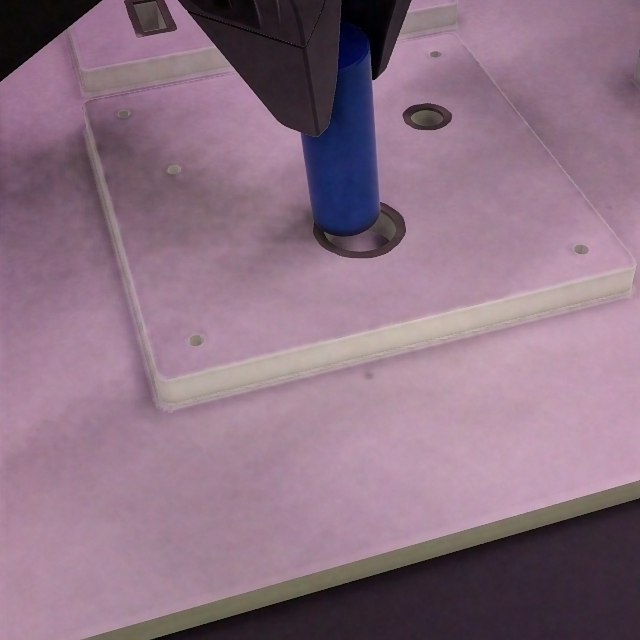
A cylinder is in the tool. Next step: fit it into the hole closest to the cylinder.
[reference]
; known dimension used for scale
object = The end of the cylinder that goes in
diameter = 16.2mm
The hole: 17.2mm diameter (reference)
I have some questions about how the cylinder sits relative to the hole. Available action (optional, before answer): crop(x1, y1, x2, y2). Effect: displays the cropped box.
crop(220, 20, 550, 350)
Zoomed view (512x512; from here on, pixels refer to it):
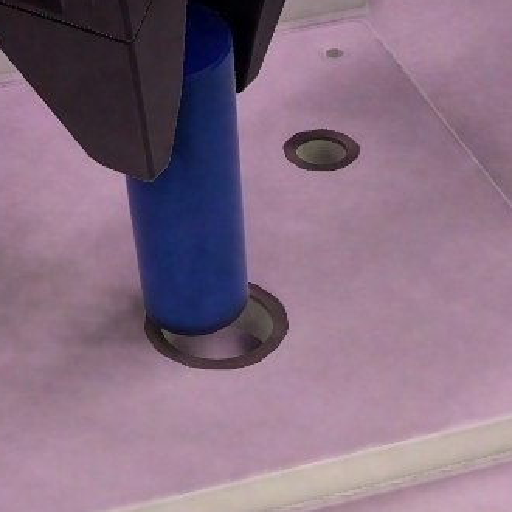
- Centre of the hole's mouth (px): (216, 322)
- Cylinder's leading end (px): (195, 297)
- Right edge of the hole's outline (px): (273, 321)
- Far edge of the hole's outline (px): (216, 286)
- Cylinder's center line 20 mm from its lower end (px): (185, 204)
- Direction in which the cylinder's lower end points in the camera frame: [0.09, 0.58, 0.81]
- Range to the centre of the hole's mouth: 25.3 cm
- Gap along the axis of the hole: 3.1 mm
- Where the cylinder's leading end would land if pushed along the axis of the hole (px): (196, 313)
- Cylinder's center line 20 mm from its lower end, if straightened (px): (194, 188)

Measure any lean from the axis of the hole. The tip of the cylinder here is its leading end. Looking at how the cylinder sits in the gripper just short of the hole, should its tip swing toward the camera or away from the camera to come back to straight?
Its tip should swing 10° toward the camera.

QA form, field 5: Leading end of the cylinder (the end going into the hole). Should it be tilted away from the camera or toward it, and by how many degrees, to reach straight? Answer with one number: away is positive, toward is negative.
-10°

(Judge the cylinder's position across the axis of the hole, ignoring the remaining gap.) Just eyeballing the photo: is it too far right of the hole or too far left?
It's too far left.

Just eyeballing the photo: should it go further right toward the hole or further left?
It should go further right.

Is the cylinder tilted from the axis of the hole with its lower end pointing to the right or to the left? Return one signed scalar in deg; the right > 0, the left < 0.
4

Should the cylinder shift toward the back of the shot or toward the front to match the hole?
Toward the front

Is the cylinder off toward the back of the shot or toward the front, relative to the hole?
Toward the back
